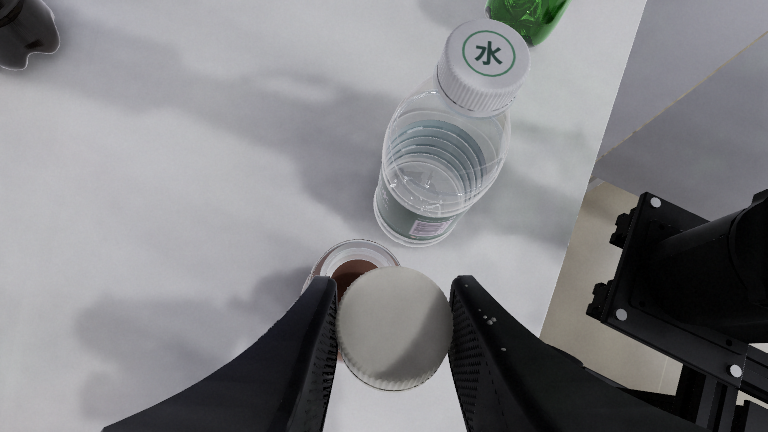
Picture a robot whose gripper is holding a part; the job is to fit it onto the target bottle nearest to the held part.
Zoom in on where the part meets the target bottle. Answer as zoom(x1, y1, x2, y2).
zoom(240, 162, 510, 432)
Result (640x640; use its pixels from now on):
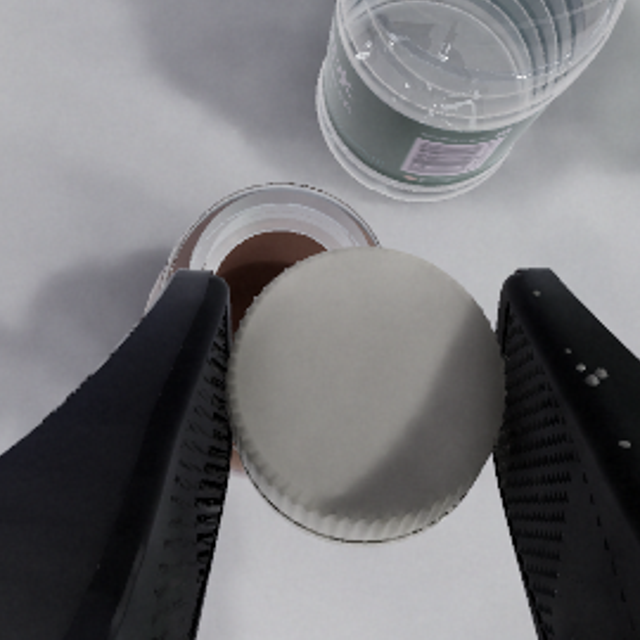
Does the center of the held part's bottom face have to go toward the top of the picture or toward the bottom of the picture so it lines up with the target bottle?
Up
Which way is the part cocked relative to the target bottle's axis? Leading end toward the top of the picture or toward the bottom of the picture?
Down
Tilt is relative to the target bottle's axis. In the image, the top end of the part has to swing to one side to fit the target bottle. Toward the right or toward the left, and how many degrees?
Toward the right, 4°
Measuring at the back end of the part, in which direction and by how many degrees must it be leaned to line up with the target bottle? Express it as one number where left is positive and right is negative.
-4°
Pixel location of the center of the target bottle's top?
(282, 280)
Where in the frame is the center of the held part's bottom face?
(361, 409)
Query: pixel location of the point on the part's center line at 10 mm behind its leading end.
(364, 386)
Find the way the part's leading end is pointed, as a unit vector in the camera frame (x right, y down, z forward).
[-0.01, 0.50, 0.87]
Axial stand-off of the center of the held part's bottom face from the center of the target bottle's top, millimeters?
Can't tell exactly from nearly end-on: probably 2 to 17 mm. A side view would settle it.
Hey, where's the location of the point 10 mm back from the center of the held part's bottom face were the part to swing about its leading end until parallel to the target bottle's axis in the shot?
(370, 407)
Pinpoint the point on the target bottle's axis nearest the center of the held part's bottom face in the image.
(284, 271)
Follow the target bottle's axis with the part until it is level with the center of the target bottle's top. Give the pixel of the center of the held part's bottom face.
(356, 411)
